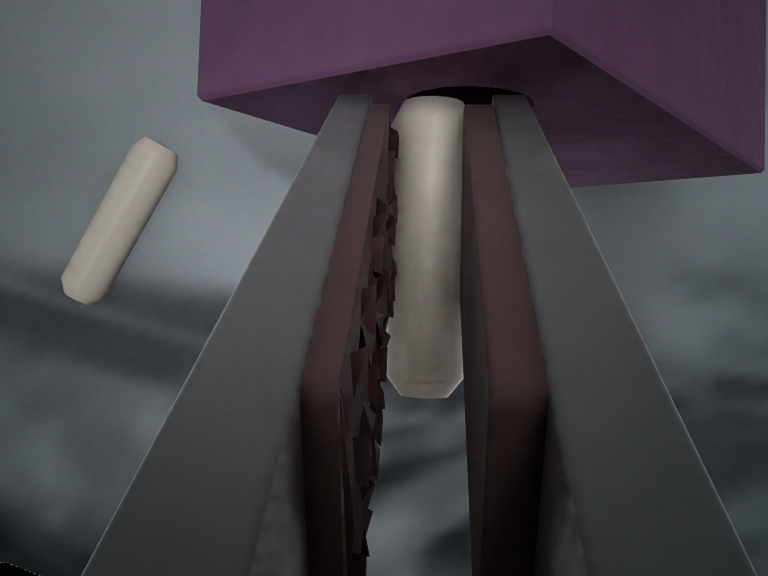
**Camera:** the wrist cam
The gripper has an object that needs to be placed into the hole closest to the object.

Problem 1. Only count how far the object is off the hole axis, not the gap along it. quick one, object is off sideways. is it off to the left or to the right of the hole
to the left
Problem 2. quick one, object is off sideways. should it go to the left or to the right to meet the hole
to the right
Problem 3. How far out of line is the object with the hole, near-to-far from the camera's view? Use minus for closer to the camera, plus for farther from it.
-3.5 mm
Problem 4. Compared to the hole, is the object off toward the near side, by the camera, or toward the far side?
Toward the near side, 3.5 mm.
